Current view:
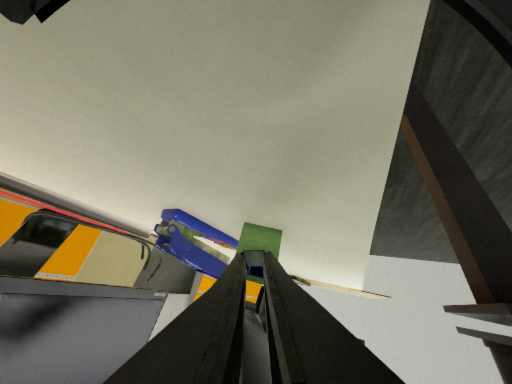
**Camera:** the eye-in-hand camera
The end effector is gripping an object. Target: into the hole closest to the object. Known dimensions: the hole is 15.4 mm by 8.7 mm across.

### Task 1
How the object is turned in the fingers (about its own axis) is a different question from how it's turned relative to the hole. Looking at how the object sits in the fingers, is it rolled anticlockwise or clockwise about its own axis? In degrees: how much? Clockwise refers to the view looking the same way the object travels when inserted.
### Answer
Clockwise, 1°

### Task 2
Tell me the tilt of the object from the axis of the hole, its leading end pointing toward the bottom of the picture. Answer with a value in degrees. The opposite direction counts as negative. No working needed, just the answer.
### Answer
9

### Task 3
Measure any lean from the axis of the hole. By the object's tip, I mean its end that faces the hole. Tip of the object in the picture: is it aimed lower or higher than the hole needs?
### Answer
lower

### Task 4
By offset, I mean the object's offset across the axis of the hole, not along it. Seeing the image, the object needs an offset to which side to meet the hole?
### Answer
The right

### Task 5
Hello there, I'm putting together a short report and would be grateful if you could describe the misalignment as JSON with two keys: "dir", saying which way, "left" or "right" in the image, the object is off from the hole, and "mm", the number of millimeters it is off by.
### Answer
{"dir": "left", "mm": 3}

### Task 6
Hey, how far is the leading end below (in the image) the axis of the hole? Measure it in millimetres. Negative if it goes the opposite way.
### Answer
0

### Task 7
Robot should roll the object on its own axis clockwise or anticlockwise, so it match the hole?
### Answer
clockwise

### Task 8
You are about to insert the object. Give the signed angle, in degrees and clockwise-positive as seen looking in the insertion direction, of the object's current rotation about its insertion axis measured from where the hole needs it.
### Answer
-13°
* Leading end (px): (255, 269)
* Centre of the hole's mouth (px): (258, 269)
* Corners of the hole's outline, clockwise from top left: (250, 261), (269, 266), (267, 278), (247, 273)
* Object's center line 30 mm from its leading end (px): (254, 256)
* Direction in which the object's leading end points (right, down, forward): [0.01, 0.64, 0.77]
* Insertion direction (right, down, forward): [0.01, 0.51, 0.86]

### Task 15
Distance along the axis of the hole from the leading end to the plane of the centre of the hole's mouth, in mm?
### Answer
Can't tell exactly when looking along the axis: probably 0 to 13 mm. A look from the side would settle it.
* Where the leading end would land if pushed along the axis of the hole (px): (255, 270)
